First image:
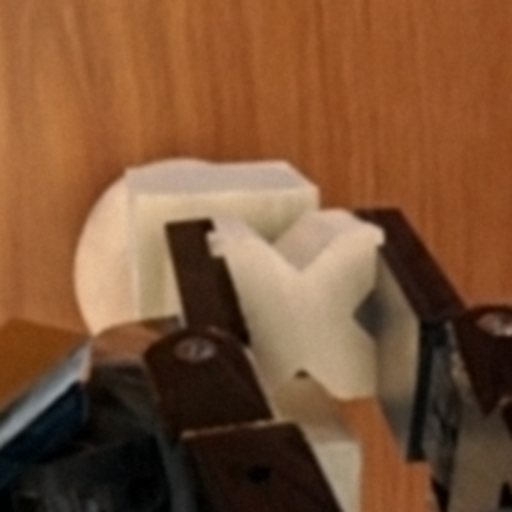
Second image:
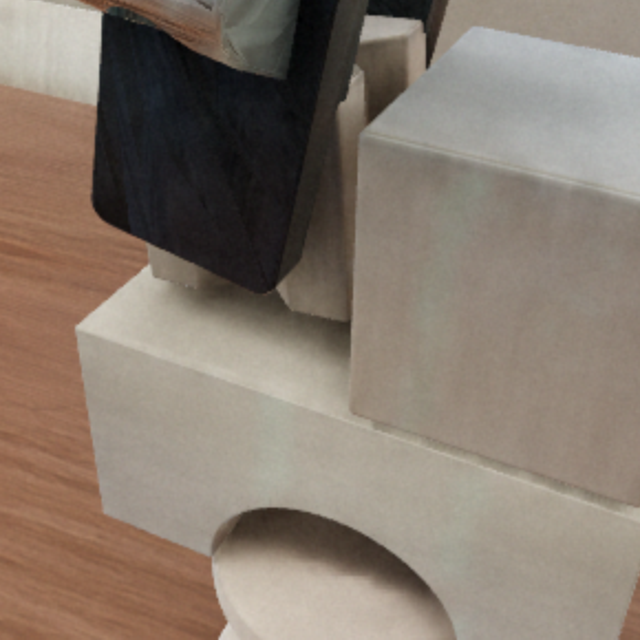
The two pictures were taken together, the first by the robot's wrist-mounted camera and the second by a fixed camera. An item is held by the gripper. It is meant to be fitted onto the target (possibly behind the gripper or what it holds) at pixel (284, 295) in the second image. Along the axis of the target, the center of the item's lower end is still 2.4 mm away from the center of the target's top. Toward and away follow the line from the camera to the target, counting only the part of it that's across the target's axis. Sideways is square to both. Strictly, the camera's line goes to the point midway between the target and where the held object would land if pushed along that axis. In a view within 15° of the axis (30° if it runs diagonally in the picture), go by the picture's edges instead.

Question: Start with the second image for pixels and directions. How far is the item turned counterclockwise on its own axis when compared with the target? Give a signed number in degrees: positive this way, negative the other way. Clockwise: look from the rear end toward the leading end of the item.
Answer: 0

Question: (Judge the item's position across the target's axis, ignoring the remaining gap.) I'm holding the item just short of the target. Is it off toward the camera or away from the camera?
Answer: It's off away from the camera.

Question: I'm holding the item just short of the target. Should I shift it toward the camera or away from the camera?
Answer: I should shift it toward the camera.

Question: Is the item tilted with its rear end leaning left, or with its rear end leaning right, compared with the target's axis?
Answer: Left

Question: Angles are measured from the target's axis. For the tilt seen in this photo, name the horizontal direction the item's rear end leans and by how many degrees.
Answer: Left, 4°

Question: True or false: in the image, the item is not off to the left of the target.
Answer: True

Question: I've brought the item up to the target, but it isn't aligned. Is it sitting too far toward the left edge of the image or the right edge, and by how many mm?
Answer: The right edge, 1 mm

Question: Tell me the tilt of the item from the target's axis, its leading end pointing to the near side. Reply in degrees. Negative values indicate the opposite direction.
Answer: 3

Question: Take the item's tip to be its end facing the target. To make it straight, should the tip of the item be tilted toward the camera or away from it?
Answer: The tip should be tilted 3° away from the camera.

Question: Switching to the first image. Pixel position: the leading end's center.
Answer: (271, 289)

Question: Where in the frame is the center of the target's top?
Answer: (229, 297)

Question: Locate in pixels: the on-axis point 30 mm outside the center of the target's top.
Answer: (255, 358)

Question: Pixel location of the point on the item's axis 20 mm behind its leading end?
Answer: (294, 314)

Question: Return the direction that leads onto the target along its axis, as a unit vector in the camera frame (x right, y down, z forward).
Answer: [0.01, -0.09, 1.00]

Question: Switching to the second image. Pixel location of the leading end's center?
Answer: (296, 246)

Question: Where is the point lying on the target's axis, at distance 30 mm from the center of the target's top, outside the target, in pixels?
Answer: (282, 38)

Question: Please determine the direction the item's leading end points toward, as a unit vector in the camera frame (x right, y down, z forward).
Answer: [0.01, 0.86, 0.51]

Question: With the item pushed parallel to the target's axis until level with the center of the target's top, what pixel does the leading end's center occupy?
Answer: (296, 263)

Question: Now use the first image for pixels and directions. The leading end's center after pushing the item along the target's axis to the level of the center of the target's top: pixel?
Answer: (269, 285)
